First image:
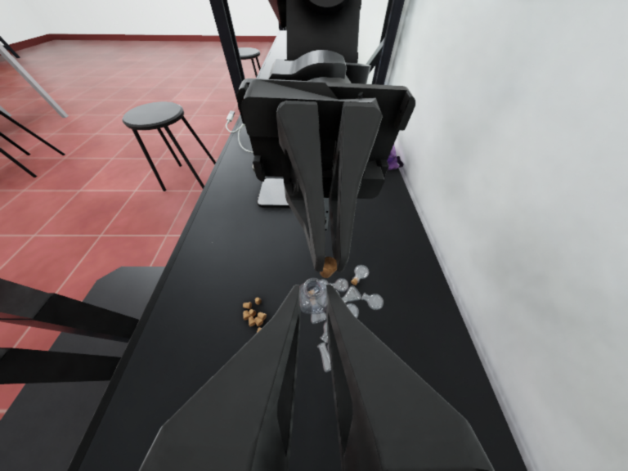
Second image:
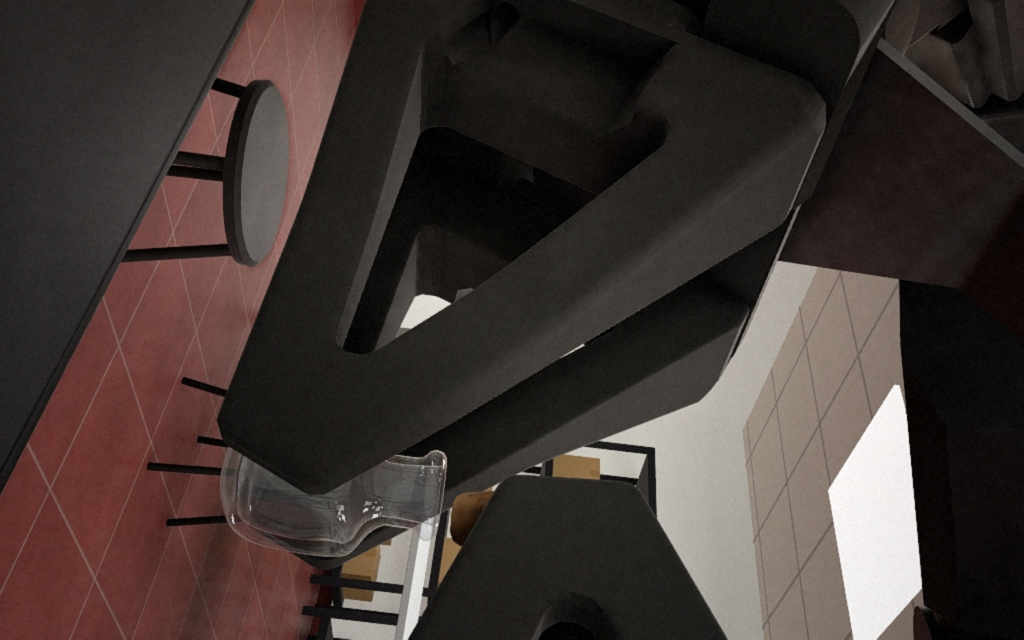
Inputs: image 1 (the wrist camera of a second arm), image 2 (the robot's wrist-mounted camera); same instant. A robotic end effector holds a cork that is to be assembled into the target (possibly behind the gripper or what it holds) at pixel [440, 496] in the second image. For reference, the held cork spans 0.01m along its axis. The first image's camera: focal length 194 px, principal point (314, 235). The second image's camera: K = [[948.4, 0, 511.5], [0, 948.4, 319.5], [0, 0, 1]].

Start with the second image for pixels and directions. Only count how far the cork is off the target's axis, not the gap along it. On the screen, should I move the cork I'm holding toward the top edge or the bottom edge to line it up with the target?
top
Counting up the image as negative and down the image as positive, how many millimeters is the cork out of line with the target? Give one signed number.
+2 mm
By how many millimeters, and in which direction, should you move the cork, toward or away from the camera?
8 mm away from the camera
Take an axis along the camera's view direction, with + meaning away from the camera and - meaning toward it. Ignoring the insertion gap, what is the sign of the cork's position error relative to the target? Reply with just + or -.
-
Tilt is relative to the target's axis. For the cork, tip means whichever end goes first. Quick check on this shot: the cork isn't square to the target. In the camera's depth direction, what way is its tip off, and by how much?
Away from the camera, 14°
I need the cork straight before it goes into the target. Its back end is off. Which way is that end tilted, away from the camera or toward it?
Toward the camera.
